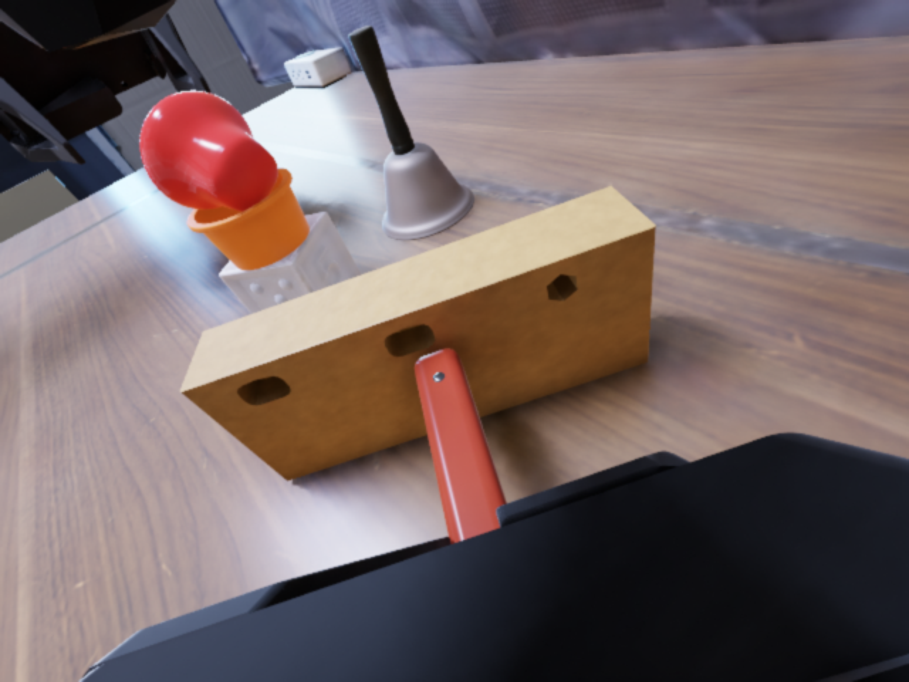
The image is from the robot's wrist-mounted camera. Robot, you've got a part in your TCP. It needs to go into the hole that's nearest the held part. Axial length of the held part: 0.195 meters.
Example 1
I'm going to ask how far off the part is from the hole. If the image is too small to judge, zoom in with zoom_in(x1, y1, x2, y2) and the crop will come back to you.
zoom_in(330, 230, 610, 510)
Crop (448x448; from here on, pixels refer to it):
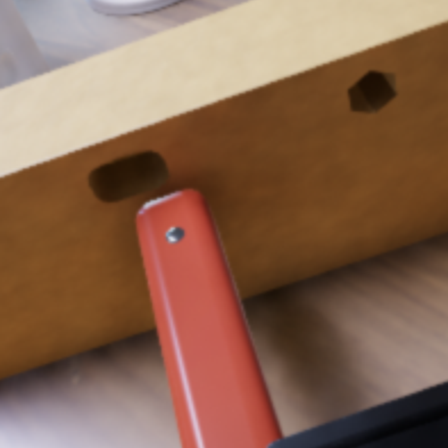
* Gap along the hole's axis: 2.6 mm
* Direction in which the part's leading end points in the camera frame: [-0.22, -0.68, 0.70]
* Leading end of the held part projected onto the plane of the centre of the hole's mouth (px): [168, 196]

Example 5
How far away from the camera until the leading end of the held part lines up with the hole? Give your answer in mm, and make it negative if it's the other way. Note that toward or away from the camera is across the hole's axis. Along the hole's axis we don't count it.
-8.4

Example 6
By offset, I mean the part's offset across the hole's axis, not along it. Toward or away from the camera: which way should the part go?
Toward the camera
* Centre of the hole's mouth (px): [128, 176]
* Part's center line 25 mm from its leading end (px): [193, 291]

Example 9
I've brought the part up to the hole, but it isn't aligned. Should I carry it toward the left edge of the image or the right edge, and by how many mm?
The left edge, 8.2 mm

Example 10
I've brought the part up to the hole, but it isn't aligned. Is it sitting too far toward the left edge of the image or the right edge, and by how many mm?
The right edge, 8.2 mm
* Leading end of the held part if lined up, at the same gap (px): [129, 184]

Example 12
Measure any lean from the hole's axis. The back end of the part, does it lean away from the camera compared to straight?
Yes

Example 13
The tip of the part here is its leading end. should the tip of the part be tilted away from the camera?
yes

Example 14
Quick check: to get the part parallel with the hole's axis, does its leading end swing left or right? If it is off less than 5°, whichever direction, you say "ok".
ok

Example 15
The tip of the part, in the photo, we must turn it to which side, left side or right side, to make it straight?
right
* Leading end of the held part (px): [170, 204]
